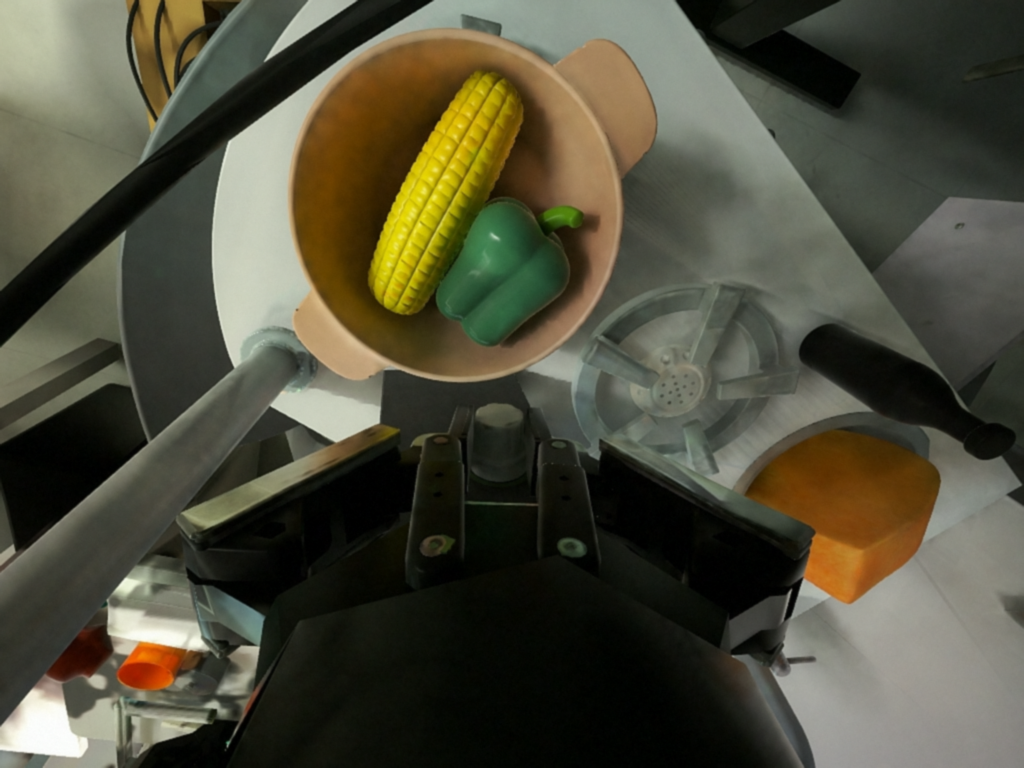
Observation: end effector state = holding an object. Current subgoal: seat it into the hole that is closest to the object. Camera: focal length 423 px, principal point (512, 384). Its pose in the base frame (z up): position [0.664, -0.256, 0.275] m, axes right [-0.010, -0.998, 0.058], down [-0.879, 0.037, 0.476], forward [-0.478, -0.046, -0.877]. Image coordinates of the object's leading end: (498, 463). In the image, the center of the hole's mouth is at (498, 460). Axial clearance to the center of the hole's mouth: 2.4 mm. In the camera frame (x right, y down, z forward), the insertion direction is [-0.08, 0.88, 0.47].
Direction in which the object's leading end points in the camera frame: [-0.02, 0.89, 0.46]

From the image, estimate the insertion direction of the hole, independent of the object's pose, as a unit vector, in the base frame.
[-1.00, 0.09, 0.00]
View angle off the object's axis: 52°
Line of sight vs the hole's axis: 51°

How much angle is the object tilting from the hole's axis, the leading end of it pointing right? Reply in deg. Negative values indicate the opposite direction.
3
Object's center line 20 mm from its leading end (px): (498, 423)

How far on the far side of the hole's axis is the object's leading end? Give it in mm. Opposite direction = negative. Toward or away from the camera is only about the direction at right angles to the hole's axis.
-4.6

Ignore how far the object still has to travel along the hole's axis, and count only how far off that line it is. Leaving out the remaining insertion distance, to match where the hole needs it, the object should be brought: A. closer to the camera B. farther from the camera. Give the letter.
B
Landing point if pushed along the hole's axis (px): (498, 467)
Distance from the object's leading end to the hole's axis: 4.6 mm
